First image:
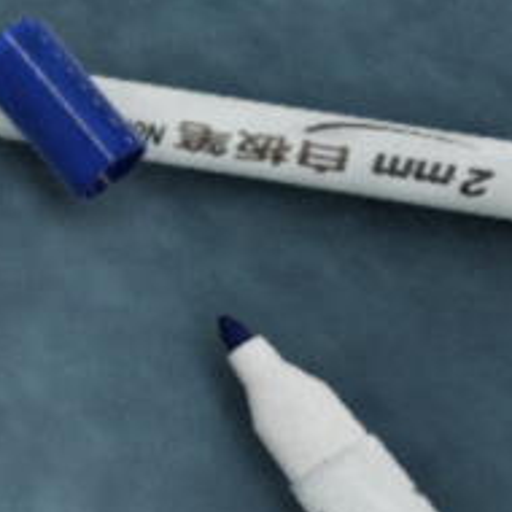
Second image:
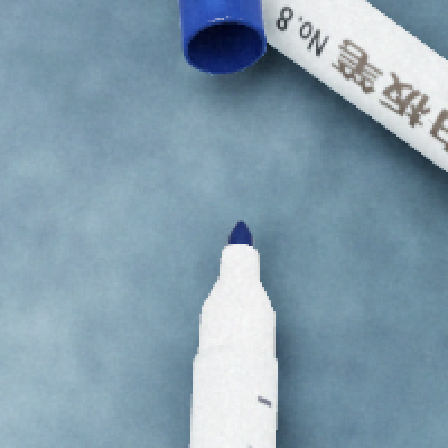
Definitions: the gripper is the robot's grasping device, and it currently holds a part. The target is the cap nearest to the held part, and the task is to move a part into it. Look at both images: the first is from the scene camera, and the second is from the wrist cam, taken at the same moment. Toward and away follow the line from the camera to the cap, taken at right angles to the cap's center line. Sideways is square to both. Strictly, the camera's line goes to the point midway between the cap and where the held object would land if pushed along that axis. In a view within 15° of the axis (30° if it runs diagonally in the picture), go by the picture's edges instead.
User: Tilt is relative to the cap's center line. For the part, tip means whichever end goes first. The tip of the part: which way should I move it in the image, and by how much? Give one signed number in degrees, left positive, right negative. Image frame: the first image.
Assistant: 2.8°
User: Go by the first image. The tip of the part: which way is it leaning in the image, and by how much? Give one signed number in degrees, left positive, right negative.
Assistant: -2.8°
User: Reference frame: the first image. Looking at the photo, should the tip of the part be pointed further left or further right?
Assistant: It should be pointed further left.
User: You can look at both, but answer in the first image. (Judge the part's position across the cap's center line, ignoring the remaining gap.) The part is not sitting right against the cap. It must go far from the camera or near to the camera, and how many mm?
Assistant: Near to the camera, by 3 mm.
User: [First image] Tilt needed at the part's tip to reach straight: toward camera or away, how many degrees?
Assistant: Toward, 10.4°
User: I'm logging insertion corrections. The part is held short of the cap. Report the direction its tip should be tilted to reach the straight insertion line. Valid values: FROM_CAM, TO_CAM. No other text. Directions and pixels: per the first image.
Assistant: TO_CAM
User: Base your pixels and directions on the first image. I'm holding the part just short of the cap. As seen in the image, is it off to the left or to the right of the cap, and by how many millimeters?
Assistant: To the left, 2 mm
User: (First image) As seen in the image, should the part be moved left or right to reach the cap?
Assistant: Right
